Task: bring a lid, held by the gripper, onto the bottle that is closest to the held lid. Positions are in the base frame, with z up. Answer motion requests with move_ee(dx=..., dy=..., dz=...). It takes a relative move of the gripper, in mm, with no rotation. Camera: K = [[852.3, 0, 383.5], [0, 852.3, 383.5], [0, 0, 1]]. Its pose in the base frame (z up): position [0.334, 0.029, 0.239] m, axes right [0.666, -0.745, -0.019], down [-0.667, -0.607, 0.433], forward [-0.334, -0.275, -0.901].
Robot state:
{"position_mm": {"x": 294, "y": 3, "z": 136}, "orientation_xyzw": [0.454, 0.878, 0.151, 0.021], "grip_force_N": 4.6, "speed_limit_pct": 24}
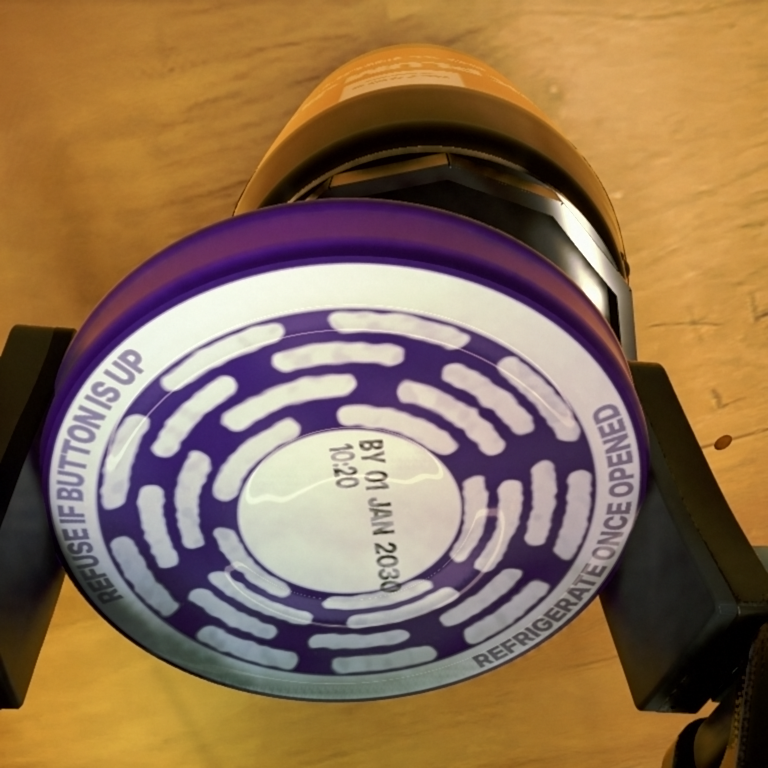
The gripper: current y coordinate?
3 mm
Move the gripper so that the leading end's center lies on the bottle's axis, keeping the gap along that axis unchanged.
move_ee(dx=7, dy=-7, dz=0)
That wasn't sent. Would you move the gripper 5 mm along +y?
move_ee(dx=0, dy=5, dz=0)
